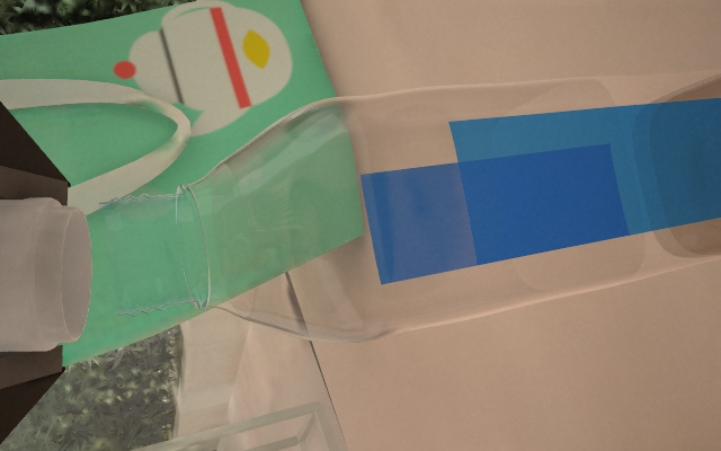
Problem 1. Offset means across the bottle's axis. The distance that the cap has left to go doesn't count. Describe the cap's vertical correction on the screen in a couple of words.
Move it up
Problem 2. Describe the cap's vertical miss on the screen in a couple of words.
Too far down
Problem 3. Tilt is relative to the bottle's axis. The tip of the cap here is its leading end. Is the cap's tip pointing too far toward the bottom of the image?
Yes
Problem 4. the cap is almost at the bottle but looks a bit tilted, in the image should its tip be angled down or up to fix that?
its tip should be angled up.
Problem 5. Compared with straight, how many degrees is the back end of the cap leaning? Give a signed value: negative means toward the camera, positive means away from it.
+13°
